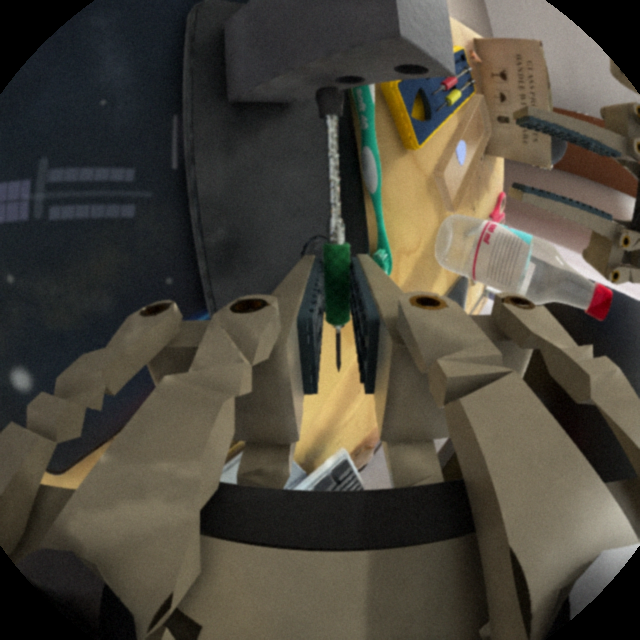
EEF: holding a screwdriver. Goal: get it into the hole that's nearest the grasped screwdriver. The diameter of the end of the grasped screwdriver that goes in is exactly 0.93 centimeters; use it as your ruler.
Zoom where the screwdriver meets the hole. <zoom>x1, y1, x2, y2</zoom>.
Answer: <zoom>230, 40, 390, 200</zoom>
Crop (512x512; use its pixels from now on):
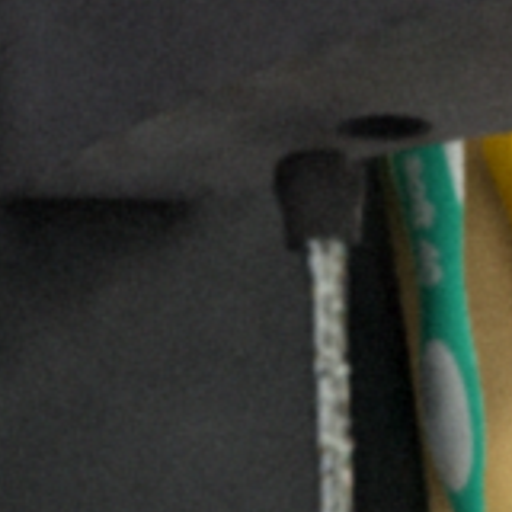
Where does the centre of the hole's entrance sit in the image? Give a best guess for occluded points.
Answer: [384, 127]
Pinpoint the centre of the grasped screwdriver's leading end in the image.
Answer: [317, 161]
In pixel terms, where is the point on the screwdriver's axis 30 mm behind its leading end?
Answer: [330, 426]
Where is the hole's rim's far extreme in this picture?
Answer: [383, 139]
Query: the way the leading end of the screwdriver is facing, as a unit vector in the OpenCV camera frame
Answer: [-0.05, -0.89, -0.46]
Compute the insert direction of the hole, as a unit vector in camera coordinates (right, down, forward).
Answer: [-0.05, -0.83, -0.56]
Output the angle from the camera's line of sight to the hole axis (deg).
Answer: 73°
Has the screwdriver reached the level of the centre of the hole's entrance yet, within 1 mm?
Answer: no
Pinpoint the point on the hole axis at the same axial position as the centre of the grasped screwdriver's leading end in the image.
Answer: [386, 165]
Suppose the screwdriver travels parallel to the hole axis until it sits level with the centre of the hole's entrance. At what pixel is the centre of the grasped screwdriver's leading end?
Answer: [314, 123]
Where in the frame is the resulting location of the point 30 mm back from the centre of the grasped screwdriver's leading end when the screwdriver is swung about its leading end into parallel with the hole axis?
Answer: [331, 426]
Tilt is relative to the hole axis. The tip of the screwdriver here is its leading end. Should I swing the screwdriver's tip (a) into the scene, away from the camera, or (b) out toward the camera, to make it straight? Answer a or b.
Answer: b
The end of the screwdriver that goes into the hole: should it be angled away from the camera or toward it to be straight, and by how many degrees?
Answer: Toward the camera, 7°
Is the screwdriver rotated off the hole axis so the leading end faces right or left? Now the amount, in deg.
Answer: 0°
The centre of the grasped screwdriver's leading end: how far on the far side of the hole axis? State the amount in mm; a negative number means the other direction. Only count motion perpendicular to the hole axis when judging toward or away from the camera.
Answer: -3
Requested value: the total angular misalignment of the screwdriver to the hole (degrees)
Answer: 7°
